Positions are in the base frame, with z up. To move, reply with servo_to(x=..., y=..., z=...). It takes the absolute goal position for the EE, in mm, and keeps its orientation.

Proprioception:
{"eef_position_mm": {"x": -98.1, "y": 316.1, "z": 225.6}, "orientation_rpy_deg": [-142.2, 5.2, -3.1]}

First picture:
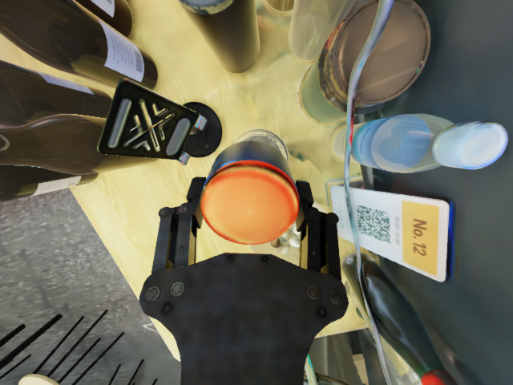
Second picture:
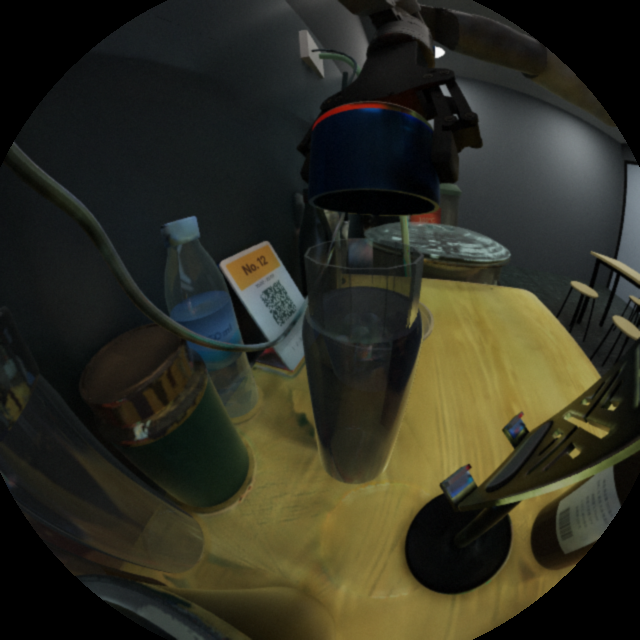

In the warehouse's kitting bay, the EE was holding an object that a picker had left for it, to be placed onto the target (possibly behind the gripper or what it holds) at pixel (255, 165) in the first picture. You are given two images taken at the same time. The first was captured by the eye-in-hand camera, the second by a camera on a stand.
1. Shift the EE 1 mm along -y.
servo_to(x=-98.1, y=315.1, z=225.6)
